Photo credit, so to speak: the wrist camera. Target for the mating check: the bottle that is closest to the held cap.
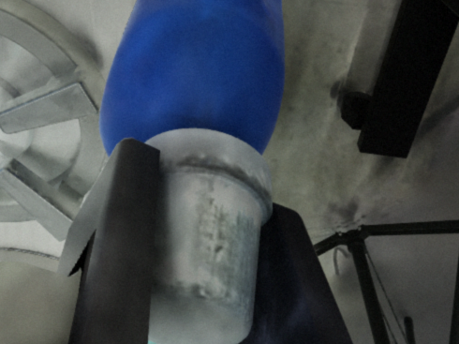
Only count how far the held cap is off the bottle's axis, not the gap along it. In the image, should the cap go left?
Yes

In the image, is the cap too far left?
No

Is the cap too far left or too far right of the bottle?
right

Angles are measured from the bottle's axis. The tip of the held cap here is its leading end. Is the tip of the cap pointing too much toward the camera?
Yes

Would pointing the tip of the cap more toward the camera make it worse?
Yes

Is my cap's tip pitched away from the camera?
No.
